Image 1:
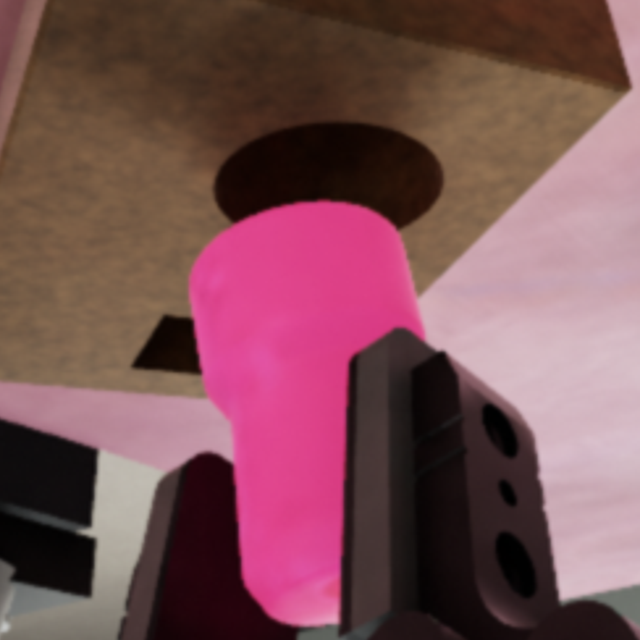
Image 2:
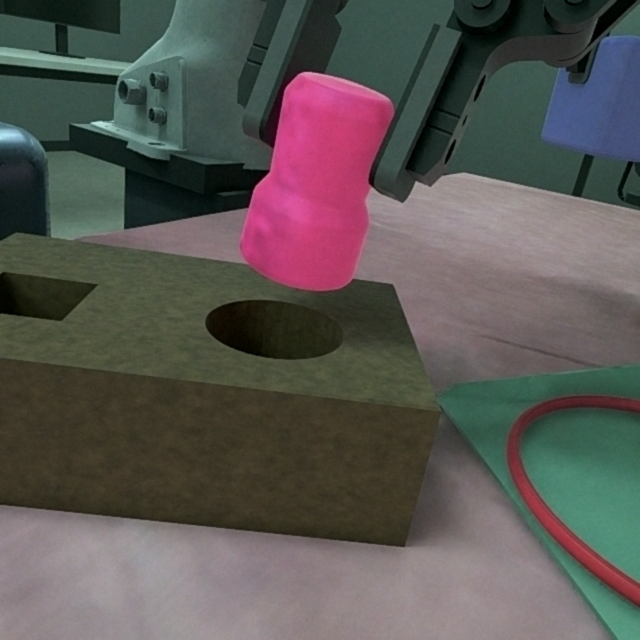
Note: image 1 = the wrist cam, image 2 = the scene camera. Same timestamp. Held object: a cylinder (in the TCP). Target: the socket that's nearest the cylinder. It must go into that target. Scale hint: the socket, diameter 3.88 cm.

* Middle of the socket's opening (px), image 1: [329, 189]
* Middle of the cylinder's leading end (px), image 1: [296, 260]
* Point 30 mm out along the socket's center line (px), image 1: [338, 358]
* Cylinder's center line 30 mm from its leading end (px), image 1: [334, 447]
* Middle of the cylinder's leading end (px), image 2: [295, 264]
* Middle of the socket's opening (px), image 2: [275, 326]
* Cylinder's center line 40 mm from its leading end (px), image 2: [336, 121]
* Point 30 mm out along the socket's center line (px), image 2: [289, 221]
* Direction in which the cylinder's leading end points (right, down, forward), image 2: [-0.27, 0.84, 0.47]
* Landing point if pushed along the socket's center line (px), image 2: [288, 317]
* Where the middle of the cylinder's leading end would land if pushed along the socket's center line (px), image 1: [293, 171]
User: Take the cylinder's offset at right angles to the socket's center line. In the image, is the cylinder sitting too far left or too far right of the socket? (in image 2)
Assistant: Right
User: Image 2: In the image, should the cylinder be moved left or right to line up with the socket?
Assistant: Left
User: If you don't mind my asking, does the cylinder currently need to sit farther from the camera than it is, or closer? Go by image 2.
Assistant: closer
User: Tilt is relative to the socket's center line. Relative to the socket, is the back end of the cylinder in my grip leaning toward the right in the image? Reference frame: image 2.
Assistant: Yes
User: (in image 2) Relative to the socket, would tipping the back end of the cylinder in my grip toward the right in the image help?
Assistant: No
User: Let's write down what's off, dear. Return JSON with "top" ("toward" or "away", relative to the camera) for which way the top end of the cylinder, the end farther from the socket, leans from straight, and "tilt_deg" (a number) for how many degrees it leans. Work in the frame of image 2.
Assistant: {"top": "toward", "tilt_deg": 6}
